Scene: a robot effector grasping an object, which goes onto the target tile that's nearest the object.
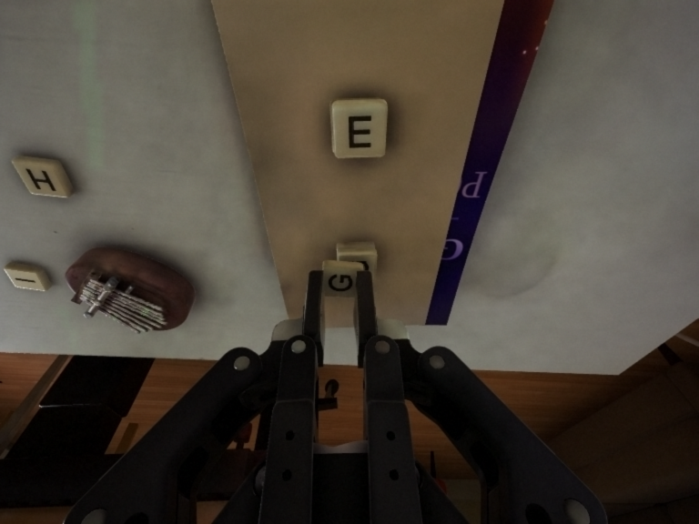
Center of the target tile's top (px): x=357, y=269
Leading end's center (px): x=341, y=276
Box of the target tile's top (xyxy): [337, 254, 377, 283]
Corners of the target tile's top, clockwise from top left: x=337, y=255, x=377, y=254, x=375, y=282, x=339, y=283
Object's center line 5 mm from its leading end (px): x=341, y=283
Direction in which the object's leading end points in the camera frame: [-0.02, -0.58, 0.81]
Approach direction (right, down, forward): [-0.02, -0.67, 0.74]
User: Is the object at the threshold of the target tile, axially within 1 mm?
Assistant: No
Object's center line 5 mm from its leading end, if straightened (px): x=341, y=284
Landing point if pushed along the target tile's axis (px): x=341, y=268
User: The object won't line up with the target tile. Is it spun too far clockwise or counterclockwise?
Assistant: It's spun 6.9° too far clockwise.
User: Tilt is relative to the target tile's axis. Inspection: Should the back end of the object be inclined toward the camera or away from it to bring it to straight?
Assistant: The back end should be inclined 6.4° away from the camera.
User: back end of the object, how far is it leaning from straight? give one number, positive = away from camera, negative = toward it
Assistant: -6.4°
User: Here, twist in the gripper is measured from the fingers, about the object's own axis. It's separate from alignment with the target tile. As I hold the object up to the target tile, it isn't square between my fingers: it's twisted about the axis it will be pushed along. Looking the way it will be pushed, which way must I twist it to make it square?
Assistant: Counterclockwise
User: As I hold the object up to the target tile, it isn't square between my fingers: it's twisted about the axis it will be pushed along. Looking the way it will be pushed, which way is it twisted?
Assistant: Clockwise
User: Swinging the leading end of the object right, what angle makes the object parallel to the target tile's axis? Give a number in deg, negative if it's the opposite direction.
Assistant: +0.1
